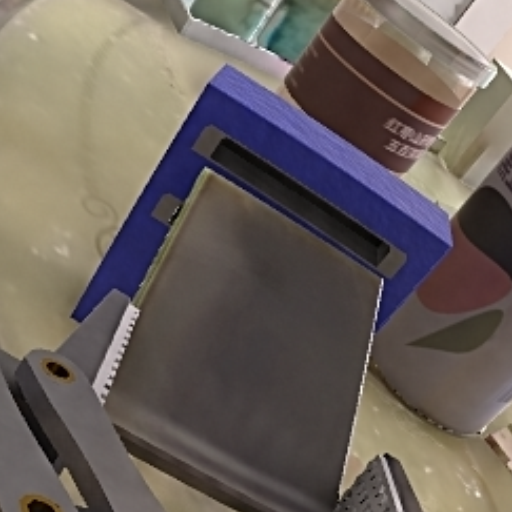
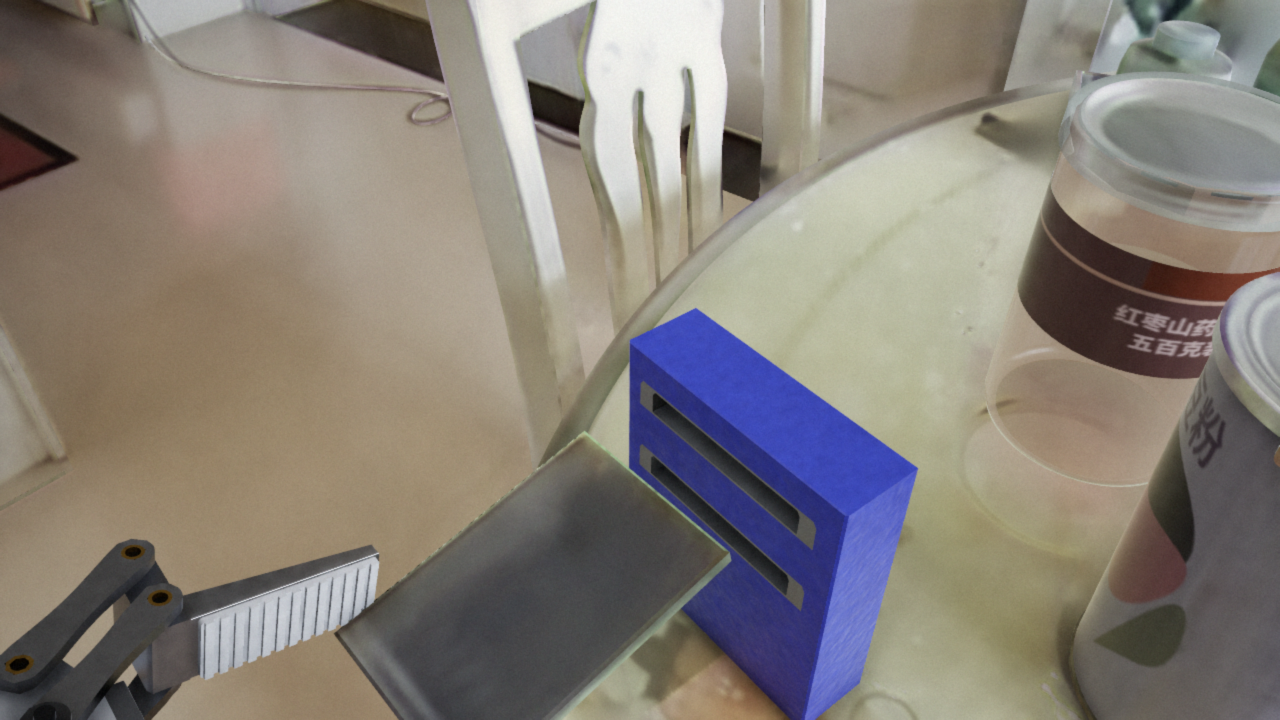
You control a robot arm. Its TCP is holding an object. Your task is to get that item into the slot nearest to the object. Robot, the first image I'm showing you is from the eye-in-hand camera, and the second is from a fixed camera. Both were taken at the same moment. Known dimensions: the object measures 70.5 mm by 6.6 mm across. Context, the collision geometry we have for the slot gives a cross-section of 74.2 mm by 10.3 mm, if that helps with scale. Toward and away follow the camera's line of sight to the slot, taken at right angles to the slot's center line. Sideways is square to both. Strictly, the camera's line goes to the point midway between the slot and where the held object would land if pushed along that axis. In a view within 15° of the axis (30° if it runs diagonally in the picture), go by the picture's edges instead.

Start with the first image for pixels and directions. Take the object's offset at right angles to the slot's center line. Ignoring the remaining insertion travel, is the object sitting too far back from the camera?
No.
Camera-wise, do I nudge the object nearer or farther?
farther
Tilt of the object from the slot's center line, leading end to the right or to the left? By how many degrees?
Right, 1°
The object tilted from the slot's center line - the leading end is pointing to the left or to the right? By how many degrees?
Right, 1°
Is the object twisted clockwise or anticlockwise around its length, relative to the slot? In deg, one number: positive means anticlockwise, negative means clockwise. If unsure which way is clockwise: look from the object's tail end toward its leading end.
-1
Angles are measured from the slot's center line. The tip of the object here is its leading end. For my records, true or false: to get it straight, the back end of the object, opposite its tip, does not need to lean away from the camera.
True
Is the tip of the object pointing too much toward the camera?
Yes
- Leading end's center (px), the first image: (293,228)
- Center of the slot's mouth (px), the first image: (302,202)
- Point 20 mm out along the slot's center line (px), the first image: (296,223)
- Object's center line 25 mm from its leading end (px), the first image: (277,276)
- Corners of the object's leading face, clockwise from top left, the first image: (206,164), (385,278), (374,289), (197,178)
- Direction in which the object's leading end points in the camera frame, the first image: [0.27, -0.73, 0.63]
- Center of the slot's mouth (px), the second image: (720,458)
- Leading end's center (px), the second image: (653,491)
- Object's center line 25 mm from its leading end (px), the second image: (596,540)
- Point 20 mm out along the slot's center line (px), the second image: (676,485)
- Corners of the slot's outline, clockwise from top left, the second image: (653,390), (800,513), (796,534), (652,411)
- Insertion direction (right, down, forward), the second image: [0.78, -0.39, 0.48]
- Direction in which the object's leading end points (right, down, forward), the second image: [0.73, -0.58, 0.36]
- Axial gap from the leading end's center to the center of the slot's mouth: 29.0 mm
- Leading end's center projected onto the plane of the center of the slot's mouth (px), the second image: (719,452)
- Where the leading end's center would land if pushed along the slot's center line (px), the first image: (303,196)
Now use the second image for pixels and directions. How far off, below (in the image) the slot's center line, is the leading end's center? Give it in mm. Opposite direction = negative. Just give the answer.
-2.1
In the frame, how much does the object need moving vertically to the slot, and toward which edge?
2.1 mm, toward the bottom edge
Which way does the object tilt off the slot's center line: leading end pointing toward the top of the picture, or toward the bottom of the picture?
Up
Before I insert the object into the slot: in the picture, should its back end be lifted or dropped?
Lifted
